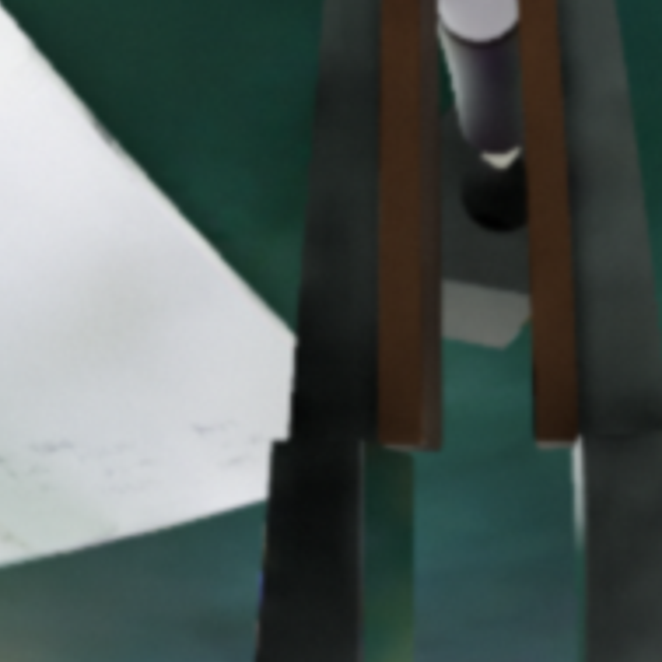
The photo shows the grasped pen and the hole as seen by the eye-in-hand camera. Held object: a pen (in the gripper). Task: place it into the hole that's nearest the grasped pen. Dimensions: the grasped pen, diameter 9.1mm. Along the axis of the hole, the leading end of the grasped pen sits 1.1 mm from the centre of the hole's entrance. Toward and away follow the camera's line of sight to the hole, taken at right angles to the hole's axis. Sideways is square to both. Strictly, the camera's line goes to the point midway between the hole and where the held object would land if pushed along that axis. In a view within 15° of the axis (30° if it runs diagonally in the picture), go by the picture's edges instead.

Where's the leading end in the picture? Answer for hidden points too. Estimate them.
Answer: (502, 166)
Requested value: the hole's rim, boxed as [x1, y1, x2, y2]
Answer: [460, 153, 542, 231]
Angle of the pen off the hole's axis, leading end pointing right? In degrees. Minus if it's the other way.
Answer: 7.0
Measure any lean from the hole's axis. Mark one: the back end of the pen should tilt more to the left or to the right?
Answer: right
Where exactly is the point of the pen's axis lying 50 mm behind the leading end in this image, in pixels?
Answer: (484, 34)
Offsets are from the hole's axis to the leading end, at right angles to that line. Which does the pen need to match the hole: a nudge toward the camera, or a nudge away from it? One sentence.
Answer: It needs a nudge toward the camera.
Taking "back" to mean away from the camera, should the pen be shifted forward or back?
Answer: forward
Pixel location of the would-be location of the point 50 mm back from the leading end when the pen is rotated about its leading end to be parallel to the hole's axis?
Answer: (549, 21)
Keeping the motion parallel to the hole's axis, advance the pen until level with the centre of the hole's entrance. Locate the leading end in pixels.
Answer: (501, 168)
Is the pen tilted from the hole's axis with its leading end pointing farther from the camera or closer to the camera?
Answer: farther
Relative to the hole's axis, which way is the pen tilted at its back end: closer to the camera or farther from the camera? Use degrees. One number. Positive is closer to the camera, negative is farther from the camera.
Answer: 4.1
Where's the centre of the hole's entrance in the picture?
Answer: (501, 192)
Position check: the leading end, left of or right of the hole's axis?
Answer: left
